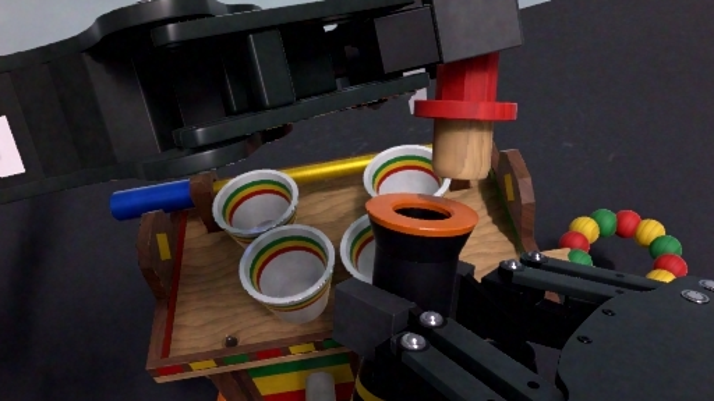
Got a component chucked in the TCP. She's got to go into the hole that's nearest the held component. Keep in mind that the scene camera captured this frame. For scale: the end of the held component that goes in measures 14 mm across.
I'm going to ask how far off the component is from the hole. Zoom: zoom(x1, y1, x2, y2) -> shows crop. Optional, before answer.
zoom(340, 0, 570, 230)
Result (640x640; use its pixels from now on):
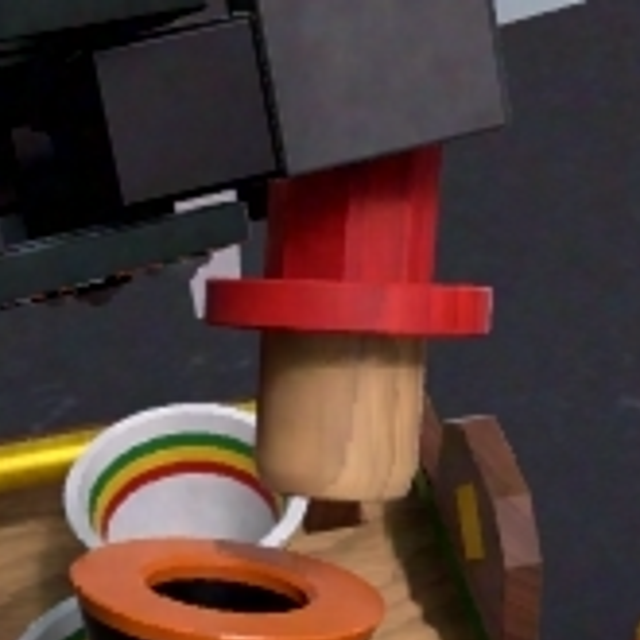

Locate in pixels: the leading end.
x=332, y=492

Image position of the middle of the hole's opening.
x=227, y=583

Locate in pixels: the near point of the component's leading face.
x=332, y=502

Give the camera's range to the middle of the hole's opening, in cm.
14.3 cm

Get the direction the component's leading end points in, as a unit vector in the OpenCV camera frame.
[-0.04, 0.98, 0.17]

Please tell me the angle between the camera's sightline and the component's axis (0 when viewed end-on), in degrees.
83

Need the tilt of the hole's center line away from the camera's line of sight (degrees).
72

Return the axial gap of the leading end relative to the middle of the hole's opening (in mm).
8.9

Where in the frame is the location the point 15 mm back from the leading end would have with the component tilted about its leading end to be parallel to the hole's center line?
x=356, y=320

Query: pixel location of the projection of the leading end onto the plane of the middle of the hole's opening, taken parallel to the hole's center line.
x=318, y=589

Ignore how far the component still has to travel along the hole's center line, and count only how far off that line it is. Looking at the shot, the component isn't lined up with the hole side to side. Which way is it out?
Right

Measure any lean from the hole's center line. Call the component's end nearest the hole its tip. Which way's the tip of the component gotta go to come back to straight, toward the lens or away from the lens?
Away

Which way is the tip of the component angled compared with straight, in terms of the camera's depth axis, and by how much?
Toward the camera, 7°

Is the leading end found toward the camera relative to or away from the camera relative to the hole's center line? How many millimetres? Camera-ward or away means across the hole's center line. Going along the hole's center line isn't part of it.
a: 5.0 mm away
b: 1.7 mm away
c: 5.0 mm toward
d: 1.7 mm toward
b

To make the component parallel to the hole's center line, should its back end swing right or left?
right

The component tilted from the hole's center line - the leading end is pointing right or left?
right
